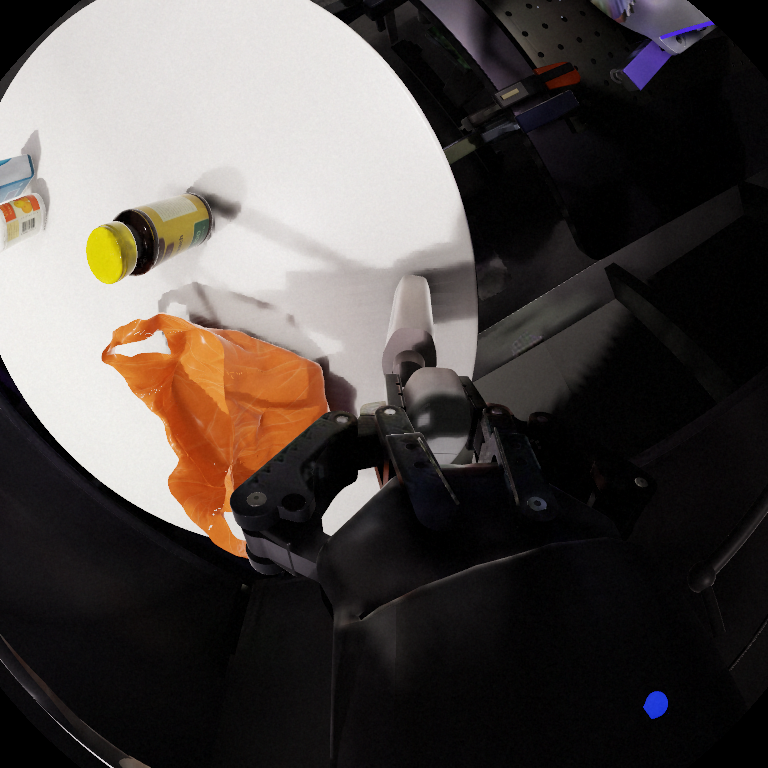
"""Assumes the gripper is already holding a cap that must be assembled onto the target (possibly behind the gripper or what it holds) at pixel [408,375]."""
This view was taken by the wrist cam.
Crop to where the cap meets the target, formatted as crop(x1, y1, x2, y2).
crop(360, 320, 500, 460)
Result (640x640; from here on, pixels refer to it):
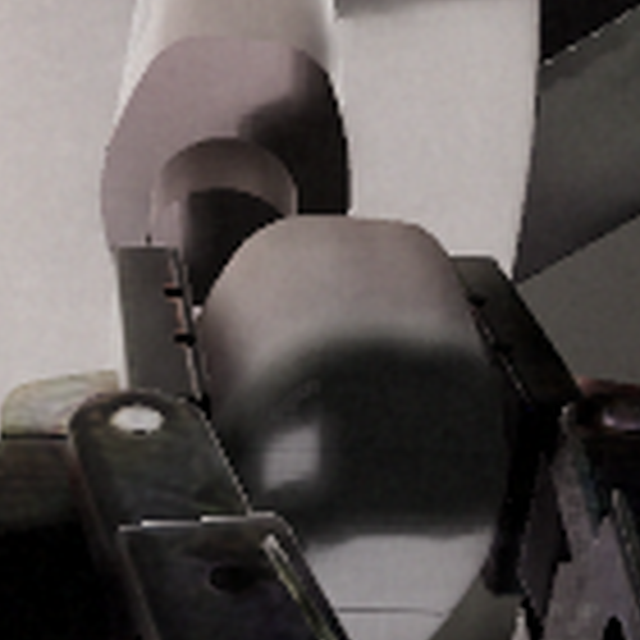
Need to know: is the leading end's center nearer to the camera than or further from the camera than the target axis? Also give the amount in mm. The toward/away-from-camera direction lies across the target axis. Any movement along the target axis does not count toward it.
1 mm further
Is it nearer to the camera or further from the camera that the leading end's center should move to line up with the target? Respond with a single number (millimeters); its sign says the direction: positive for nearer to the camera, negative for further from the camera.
1
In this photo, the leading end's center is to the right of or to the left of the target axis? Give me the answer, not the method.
right
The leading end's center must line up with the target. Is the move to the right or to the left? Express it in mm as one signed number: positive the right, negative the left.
-11
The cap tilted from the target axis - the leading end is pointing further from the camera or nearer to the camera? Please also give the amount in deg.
1° further
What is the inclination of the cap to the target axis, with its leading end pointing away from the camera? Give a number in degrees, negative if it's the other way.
1
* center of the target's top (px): (221, 253)
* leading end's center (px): (317, 398)
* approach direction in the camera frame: [0.10, -0.59, 0.80]
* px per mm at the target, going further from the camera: 7.0
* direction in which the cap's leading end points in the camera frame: [-0.03, -0.57, 0.82]
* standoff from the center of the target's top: 25 mm
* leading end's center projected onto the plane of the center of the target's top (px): (315, 260)
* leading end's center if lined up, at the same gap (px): (212, 390)
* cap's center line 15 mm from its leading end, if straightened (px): (318, 496)
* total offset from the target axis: 11 mm
